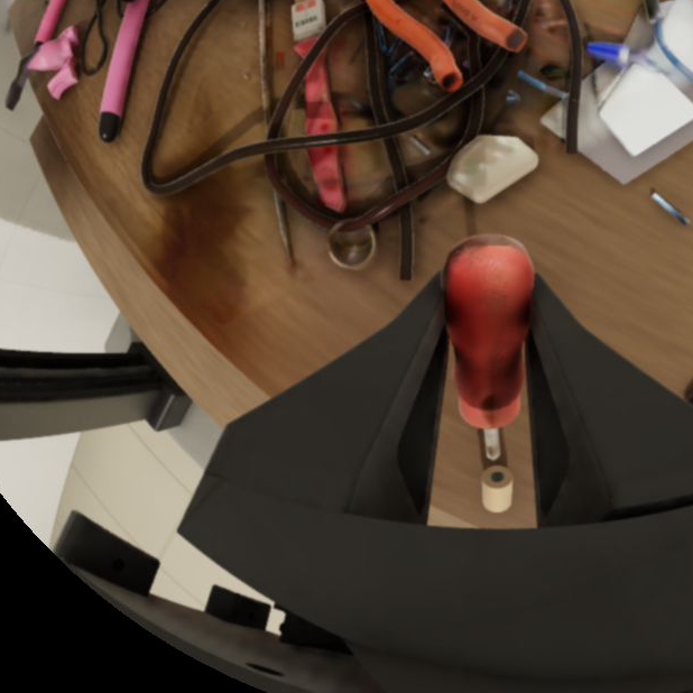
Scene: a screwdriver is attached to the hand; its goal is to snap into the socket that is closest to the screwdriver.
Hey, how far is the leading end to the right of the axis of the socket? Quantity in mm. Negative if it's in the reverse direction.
-1.4

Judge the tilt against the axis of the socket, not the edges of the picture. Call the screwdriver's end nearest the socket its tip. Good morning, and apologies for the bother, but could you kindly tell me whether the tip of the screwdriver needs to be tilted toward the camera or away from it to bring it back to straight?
Toward

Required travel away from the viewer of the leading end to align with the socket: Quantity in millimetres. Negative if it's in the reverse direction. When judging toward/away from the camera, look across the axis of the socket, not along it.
+5.5

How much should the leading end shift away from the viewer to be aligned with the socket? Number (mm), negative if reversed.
+5.5

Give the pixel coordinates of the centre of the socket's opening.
(497, 476)

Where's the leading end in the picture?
(493, 458)

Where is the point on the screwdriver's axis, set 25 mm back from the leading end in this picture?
(492, 423)

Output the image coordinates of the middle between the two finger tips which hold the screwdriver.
(488, 288)

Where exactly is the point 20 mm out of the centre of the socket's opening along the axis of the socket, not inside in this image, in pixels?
(497, 452)

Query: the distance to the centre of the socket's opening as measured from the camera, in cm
19.3 cm

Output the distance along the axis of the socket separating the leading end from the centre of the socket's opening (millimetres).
23.9

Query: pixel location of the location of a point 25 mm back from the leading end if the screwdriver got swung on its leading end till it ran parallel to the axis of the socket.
(493, 419)

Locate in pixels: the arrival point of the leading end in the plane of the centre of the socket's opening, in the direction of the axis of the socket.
(493, 487)
